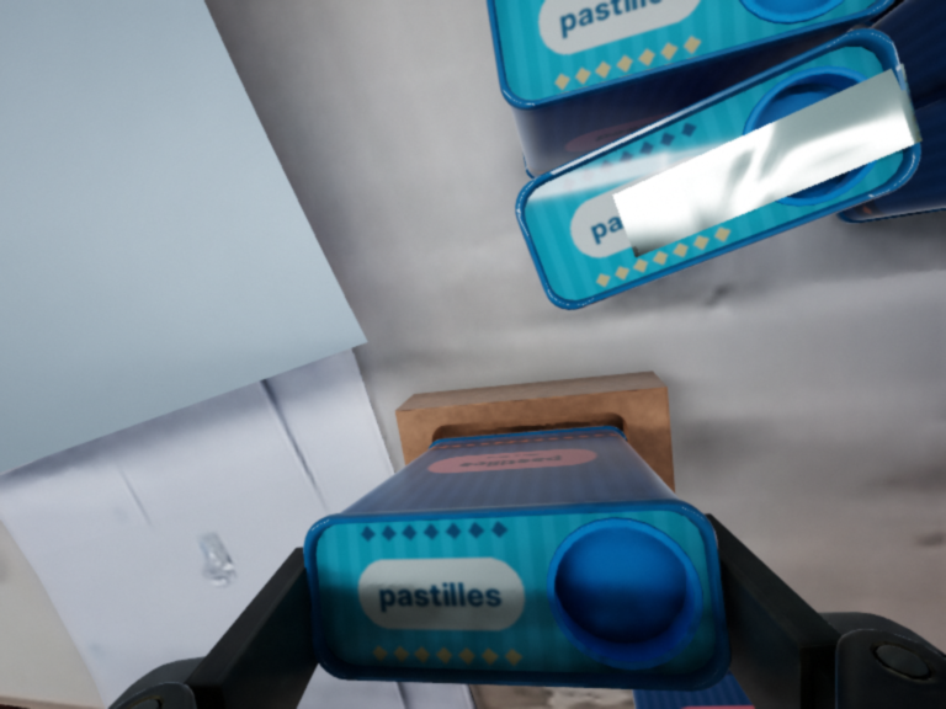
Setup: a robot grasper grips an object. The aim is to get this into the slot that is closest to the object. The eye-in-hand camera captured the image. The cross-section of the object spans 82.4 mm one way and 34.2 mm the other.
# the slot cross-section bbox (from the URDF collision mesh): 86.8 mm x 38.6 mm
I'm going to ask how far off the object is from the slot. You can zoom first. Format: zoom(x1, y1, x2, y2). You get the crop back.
zoom(360, 299, 770, 709)
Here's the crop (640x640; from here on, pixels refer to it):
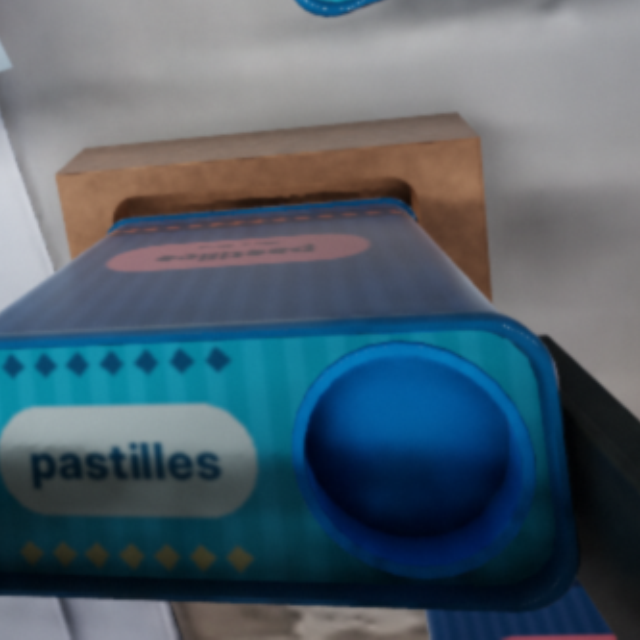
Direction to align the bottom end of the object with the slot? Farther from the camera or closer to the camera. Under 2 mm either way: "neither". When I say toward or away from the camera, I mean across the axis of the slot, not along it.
neither
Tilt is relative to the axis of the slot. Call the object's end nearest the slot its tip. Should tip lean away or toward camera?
toward
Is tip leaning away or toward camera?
away
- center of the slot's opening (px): [263, 250]
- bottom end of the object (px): [259, 271]
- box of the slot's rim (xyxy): [108, 174, 428, 317]
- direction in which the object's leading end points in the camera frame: [0.19, 0.02, 0.98]
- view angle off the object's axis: 15°
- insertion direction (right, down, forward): [0.19, -0.20, 0.96]
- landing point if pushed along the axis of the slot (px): [263, 248]
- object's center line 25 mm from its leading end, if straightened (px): [252, 323]
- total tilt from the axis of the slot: 12°
